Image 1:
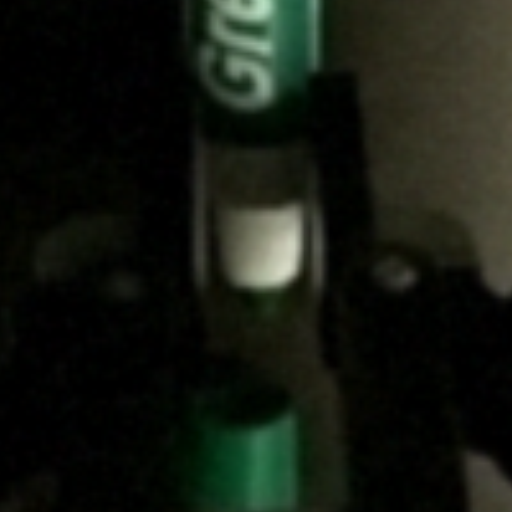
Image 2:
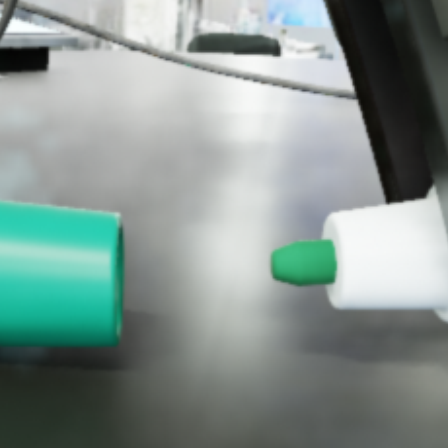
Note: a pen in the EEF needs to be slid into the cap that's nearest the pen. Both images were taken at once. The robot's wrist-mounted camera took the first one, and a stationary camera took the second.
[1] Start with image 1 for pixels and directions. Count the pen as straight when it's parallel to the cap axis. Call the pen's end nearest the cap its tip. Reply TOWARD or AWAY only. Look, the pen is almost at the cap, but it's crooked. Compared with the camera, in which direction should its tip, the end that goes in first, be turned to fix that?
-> TOWARD

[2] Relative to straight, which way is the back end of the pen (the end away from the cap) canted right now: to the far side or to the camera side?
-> Camera side

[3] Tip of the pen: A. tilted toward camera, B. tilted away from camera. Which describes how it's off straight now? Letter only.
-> B

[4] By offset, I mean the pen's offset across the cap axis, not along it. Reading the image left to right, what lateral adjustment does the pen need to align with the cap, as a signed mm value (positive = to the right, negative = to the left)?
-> -3.5 mm

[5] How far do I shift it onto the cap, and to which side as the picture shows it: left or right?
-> 3.5 mm to the left

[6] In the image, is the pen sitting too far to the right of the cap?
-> Yes

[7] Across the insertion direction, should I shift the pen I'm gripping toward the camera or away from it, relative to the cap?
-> I should shift it away from the camera.

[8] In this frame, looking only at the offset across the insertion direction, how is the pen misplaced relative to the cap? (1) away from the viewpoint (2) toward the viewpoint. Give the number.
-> 2
